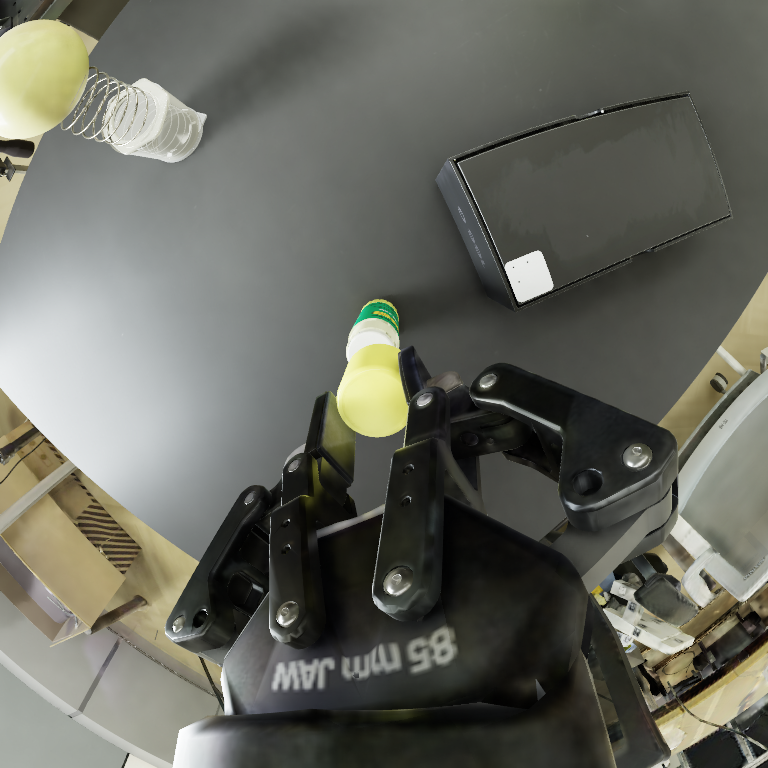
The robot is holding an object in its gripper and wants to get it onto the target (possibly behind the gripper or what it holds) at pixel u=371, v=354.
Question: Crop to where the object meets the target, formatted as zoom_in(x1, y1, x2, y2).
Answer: zoom_in(330, 300, 450, 420)
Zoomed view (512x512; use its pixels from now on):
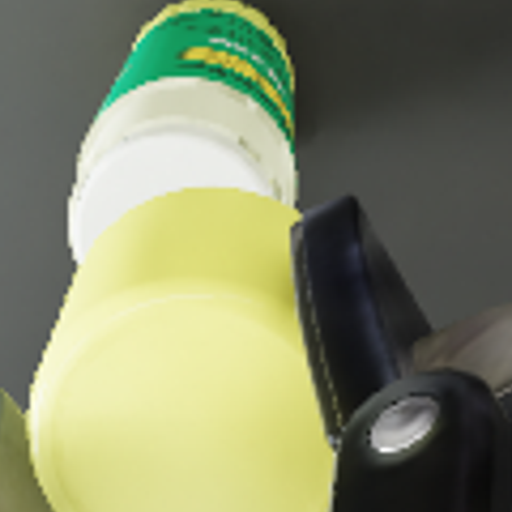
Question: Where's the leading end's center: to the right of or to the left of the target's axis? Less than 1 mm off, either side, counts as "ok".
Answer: Right
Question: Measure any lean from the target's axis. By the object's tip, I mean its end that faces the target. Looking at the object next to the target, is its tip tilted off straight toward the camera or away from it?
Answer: Its tip is tilted off toward the camera.
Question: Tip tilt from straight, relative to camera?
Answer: 3° toward the camera.
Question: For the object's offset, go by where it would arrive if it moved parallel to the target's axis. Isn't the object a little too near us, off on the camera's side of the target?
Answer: No
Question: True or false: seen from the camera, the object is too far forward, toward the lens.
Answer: False
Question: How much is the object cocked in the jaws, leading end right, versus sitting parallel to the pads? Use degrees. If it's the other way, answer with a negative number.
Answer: 0
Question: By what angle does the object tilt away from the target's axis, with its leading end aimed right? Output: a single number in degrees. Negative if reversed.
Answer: 1
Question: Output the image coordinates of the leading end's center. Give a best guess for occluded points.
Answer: (214, 326)
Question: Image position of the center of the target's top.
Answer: (175, 234)
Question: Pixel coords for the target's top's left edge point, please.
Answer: (72, 217)
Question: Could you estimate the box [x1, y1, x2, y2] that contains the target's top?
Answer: [73, 134, 277, 331]
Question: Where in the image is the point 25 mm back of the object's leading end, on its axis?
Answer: (197, 425)
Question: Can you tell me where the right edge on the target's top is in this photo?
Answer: (277, 251)
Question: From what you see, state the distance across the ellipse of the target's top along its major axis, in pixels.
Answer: 206 px
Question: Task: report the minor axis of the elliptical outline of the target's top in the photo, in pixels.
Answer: 196 px
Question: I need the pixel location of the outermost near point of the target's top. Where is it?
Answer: (191, 134)
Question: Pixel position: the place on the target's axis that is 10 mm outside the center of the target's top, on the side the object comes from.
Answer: (170, 257)
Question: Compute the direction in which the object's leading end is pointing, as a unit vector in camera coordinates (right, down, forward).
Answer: [0.05, -0.38, 0.92]
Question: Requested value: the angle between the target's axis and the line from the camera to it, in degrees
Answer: 16°
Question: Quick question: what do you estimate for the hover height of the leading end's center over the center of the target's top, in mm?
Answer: 28.3 mm
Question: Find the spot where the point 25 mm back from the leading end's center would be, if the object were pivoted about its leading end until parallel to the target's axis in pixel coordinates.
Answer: (204, 413)
